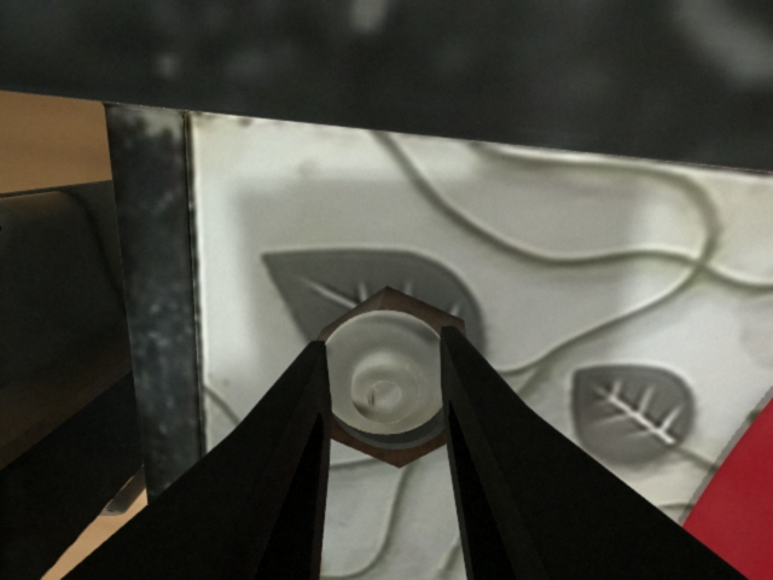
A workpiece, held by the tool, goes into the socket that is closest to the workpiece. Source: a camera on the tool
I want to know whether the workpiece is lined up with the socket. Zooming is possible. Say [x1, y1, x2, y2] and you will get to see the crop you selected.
[240, 170, 600, 530]
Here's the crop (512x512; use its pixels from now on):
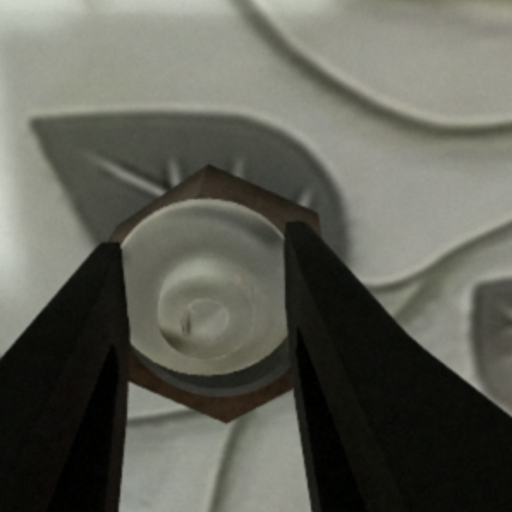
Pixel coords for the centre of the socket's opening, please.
(213,319)
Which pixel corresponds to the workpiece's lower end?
(205,282)
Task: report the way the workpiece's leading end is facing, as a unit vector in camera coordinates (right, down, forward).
[0.01, -0.32, 0.95]
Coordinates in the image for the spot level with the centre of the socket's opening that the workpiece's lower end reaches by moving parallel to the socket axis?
(213,250)
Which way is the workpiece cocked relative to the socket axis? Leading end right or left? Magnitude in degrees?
Left, 6°
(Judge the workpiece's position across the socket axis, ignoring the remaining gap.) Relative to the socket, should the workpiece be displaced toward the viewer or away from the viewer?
Away from the viewer
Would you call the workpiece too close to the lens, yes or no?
Yes
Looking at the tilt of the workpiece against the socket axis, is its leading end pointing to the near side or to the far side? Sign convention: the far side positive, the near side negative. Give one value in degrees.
1
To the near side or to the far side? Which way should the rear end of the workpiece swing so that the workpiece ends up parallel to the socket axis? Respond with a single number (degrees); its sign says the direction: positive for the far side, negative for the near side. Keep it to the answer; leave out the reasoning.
1
